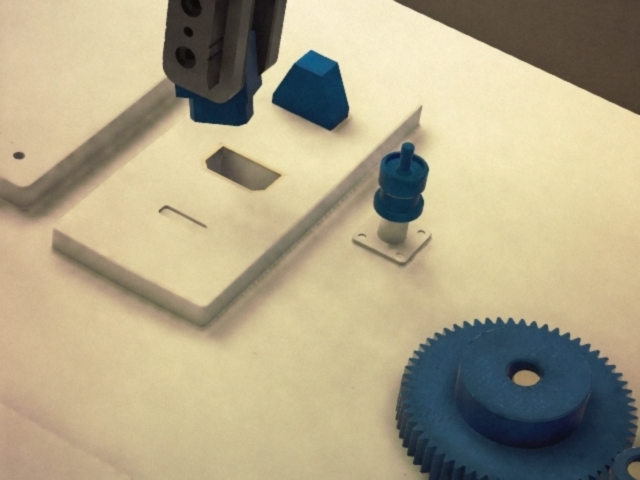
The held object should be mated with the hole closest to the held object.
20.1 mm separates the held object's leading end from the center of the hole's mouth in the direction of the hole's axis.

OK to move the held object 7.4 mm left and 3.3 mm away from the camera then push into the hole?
No. That move goes the wrong way. Tilt the held object's upper end 10° right and 10° toward the camera, pivoting on its leading end. Roll it 14° clockwise, as seen from its upper end. Move the held object 7.4 mm right and 3.3 mm away from the camera. Then slide it straight in.
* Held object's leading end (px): (220, 117)
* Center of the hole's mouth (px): (241, 169)
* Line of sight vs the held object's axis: 62°
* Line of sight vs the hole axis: 51°
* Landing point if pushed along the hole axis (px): (214, 173)
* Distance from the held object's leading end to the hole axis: 8.1 mm
